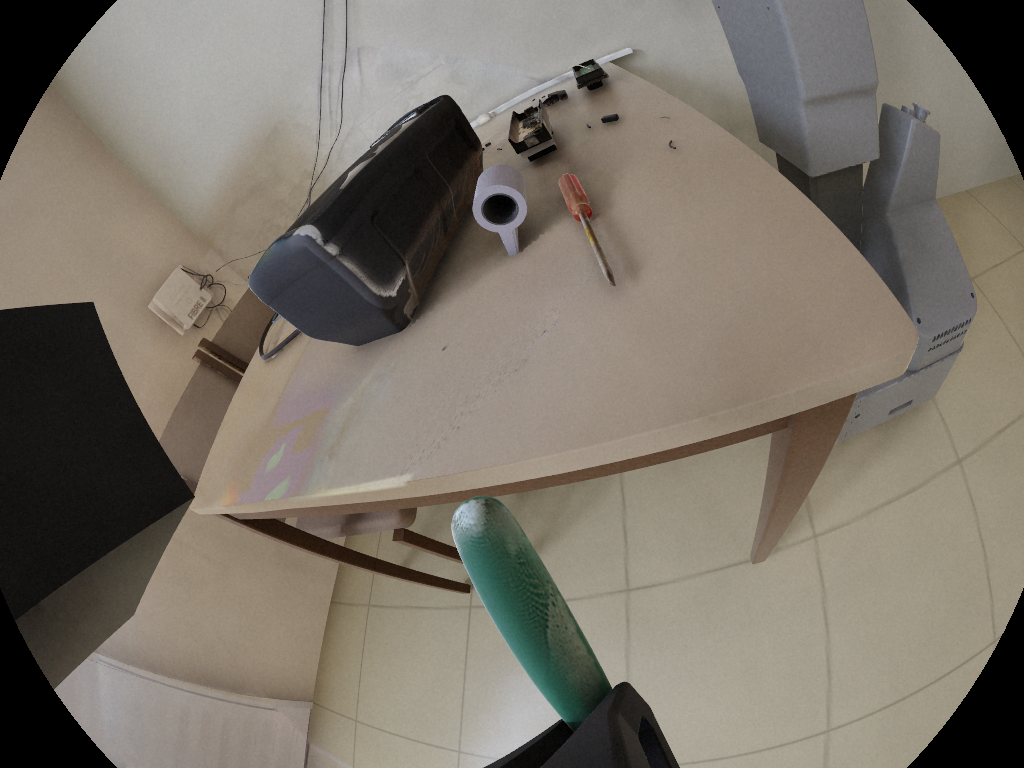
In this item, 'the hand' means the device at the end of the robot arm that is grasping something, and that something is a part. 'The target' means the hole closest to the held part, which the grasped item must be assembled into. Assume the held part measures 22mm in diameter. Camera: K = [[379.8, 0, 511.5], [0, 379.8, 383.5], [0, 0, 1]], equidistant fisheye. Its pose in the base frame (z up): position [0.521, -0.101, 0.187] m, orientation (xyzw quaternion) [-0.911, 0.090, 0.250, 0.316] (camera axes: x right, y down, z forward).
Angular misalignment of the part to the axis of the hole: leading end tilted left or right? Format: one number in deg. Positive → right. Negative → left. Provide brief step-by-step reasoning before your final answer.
Leading end at (469, 501)
50 mm back along its center line: (545, 635)
If it were straight, that would be at (464, 653)
The difference has a component of 80.4 px right
At about 3.45 px/mm, that's 80.4 / 3.45 = 23.3 mm
Its back end leans asin(23.3 / 50) = 28° that way, so its leading end points left
Answer: -28

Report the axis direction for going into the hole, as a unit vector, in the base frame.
[0.00, 1.00, 0.00]

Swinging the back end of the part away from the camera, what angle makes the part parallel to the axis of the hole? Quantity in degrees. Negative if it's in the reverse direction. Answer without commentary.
+3

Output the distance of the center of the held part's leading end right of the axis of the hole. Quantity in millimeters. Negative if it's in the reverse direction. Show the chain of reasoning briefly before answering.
Leading end at (469, 501), hole at (499, 209)
Gap along the axis ≈ 220.9 mm
Pushed straight in, it lands at (490, 202)
Its miss has a component of 9.4 px left
Scale that way ≈ 1.35 px/mm
Offset = 9.4 / 1.35 = 7.0 mm
Answer: -7.0

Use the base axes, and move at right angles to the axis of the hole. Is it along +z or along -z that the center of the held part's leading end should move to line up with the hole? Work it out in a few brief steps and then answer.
Move right ≈ 7.0 mm, along [0.81, 0.00, -0.58]
Move farther from the camera ≈ 5.8 mm, along [-0.58, 0.00, -0.81]
z: 7.0 × -0.58 + 5.8 × -0.81 = -8.8 mm
Answer: -z

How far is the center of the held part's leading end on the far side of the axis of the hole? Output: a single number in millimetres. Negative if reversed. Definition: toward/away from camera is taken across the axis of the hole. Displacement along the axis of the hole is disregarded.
-5.8

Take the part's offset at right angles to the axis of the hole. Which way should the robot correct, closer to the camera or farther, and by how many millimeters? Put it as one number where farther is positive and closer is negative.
+5.8 mm

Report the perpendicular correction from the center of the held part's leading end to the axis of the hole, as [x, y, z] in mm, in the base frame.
[2.3, 0.0, -8.8]
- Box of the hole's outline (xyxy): [483, 195, 516, 223]
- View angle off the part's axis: 69°
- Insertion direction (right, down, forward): [-0.01, -0.78, 0.62]
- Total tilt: 28°
